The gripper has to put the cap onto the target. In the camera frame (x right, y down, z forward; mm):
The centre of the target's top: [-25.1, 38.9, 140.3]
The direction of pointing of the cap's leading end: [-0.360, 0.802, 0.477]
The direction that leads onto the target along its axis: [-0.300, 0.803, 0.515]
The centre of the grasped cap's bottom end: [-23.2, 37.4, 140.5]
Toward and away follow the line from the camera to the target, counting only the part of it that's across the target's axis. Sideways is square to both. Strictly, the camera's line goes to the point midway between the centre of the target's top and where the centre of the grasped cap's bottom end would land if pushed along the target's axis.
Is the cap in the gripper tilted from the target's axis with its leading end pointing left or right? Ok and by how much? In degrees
left, 3°
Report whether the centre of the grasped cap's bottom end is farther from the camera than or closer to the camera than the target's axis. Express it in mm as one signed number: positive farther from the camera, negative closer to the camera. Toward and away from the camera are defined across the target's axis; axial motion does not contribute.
1.1
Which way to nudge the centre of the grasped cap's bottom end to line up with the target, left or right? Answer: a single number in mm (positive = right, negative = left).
-1.3
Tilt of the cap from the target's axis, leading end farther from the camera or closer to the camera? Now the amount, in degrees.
closer, 2°
